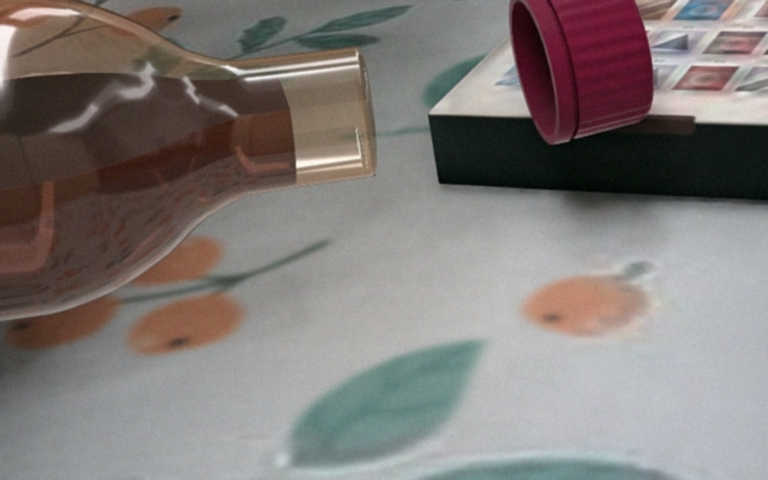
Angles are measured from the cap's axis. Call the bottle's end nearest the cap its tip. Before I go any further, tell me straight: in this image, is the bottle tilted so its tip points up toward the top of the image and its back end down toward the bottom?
No
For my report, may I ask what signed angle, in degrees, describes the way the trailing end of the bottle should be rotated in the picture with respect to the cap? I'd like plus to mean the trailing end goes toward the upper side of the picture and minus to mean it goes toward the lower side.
-7°
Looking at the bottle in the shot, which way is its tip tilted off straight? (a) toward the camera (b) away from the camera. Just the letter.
a
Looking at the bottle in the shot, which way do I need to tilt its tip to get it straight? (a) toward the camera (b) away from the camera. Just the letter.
b
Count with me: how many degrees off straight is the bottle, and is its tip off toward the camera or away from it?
2 degrees, toward the camera.
